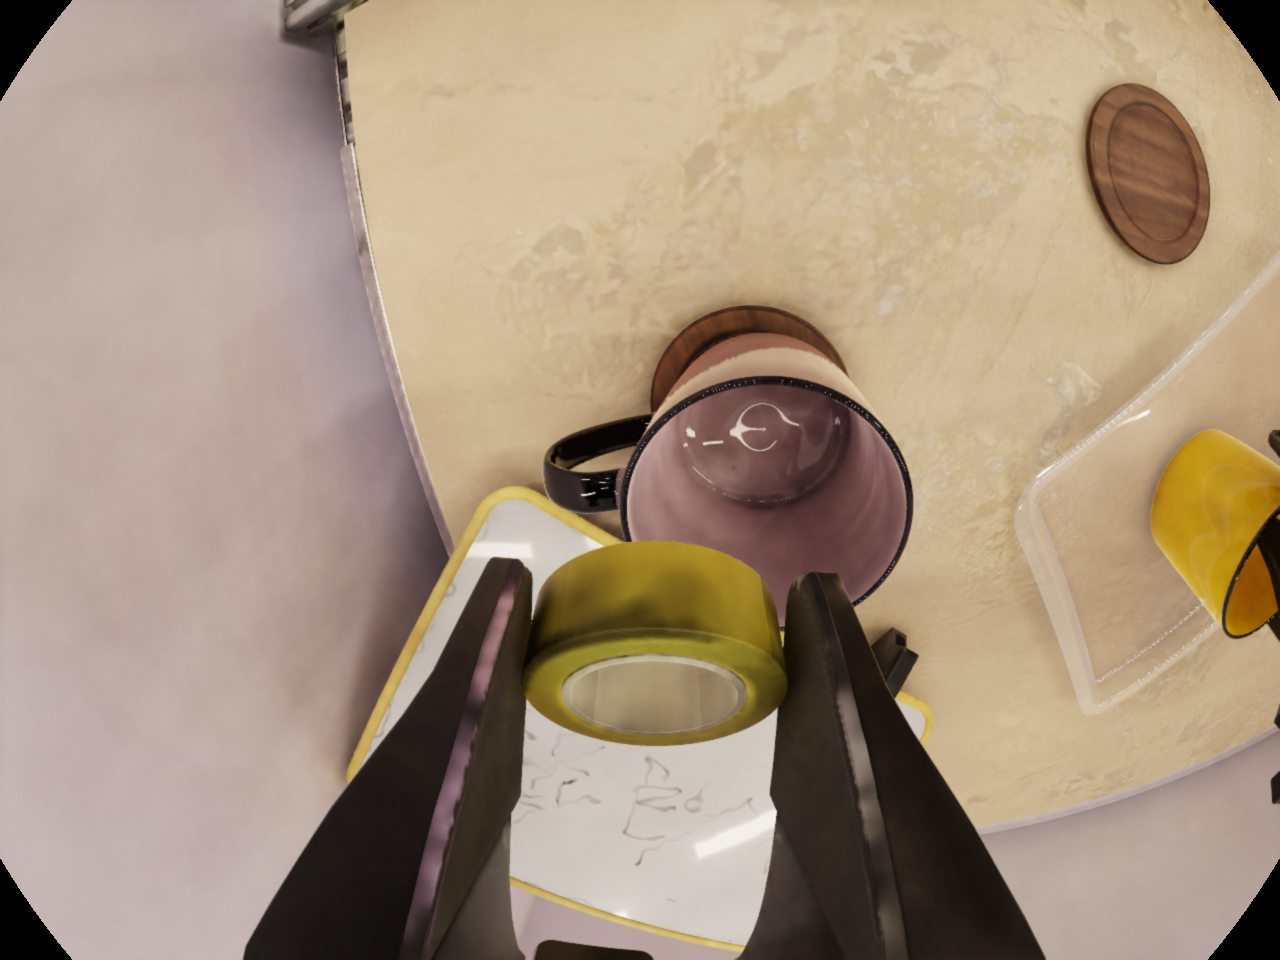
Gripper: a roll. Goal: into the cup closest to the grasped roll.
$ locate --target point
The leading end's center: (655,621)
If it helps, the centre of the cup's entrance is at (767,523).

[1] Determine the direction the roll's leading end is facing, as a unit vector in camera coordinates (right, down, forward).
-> [0.03, -0.64, 0.77]
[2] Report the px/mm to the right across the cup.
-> 3.3
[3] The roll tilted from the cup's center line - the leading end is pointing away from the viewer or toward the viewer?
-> Toward
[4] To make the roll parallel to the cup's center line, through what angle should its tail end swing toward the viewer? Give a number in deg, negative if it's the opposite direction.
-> 12
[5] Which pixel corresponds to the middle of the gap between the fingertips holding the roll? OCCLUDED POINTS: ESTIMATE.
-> (658,608)
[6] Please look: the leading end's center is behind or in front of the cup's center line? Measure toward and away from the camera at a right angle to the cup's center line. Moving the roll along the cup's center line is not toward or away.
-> In front
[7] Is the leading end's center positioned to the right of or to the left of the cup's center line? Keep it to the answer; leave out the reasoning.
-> Left
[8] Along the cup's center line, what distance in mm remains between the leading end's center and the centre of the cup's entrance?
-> 58.2 mm
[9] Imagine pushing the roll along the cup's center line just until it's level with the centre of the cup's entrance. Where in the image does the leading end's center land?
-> (690,485)
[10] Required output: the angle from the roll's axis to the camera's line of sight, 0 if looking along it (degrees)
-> 55°
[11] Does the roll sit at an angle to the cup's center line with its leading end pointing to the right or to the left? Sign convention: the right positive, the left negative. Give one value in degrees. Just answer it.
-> -9
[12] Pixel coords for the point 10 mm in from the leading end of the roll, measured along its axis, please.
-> (654,665)
